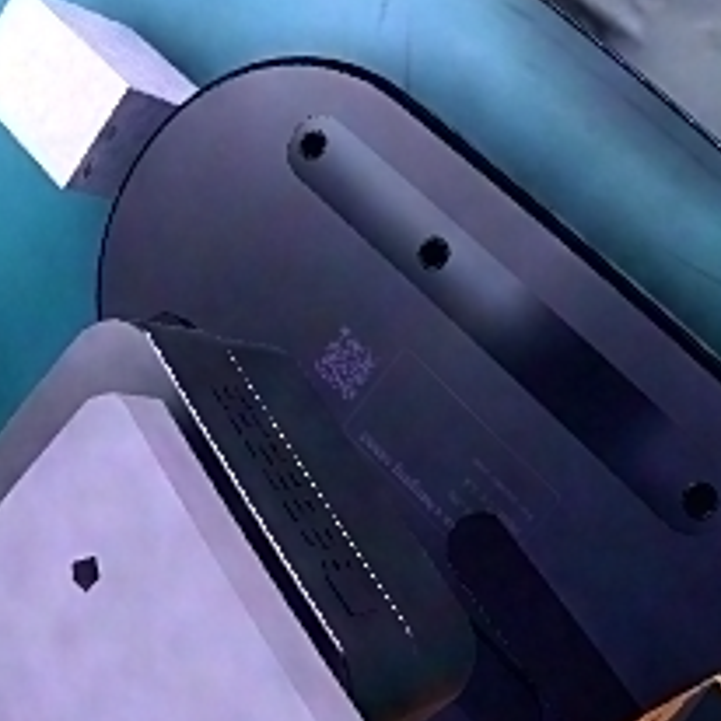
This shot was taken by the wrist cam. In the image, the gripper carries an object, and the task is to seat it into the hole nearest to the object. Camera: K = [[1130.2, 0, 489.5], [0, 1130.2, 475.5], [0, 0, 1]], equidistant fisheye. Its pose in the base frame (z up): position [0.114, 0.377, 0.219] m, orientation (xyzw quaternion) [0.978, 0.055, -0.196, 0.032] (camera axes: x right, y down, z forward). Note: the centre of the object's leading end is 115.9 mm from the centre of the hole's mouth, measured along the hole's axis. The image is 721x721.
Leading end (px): (461, 519)
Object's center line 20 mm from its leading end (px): (526, 611)
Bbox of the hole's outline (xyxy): [80, 126, 118, 177]
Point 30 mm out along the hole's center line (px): (174, 230)
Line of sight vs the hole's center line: 49.4°
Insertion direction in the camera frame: [-0.69, -0.68, 0.26]
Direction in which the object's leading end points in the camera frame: [-0.57, -0.79, 0.22]
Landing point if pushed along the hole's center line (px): (100, 150)
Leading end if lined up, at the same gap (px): (459, 521)
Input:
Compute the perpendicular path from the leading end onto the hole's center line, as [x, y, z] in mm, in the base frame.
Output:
[-0.3, -0.4, -0.1]
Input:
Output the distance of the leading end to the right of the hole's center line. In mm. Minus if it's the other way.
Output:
0
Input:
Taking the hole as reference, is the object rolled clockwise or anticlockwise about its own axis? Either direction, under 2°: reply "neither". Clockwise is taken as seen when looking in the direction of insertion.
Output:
Clockwise
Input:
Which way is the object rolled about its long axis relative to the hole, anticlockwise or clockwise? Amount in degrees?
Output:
Clockwise, 28.2°
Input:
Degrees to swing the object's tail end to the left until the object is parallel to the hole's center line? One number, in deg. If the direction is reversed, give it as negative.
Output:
-9.2
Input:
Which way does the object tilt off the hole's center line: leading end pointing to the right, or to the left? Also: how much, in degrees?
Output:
Right, 9.2°
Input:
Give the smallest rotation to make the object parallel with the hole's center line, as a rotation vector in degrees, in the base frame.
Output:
[0, 1, 10]
